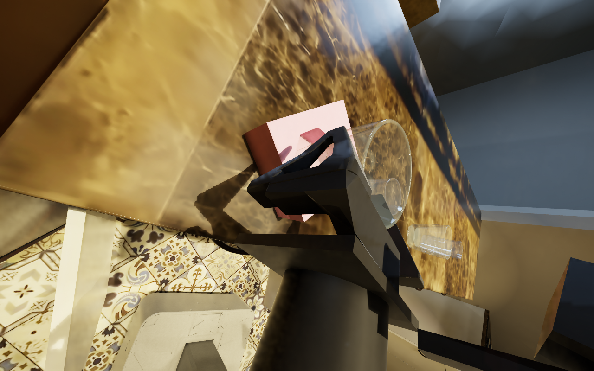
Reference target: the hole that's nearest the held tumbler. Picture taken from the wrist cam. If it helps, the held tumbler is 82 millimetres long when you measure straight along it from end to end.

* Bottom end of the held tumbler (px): (312, 173)
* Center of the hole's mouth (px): (319, 161)
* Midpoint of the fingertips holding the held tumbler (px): (358, 166)
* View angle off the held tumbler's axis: 45.2 deg
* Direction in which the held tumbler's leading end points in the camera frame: [-0.65, -0.07, 0.76]
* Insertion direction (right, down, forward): [-0.65, 0.01, 0.76]
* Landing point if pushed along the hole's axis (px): (310, 173)
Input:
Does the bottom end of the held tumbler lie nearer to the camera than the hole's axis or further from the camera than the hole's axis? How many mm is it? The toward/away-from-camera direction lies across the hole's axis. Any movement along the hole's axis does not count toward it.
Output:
Nearer, 16.0 mm
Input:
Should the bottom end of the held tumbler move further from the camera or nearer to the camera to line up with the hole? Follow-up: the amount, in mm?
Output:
Further, 16.0 mm
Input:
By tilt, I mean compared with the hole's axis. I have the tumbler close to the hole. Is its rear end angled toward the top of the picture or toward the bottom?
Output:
Bottom
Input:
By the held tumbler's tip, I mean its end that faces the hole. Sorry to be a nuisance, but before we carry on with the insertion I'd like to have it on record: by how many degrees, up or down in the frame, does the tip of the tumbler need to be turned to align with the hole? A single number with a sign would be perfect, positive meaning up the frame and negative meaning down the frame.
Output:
-4.3°
